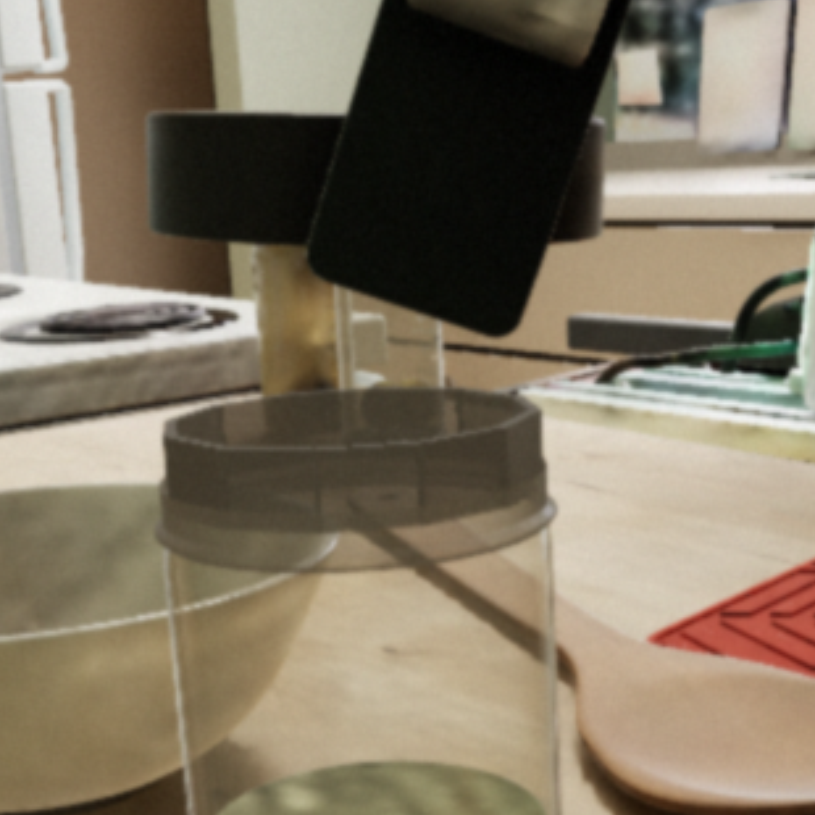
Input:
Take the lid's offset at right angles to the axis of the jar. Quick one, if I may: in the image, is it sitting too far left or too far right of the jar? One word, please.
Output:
right
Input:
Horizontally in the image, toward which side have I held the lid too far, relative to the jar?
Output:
The right.
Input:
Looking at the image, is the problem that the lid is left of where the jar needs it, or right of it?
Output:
It's right of it.
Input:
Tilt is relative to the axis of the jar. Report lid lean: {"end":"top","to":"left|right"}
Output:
{"end":"top","to":"right"}
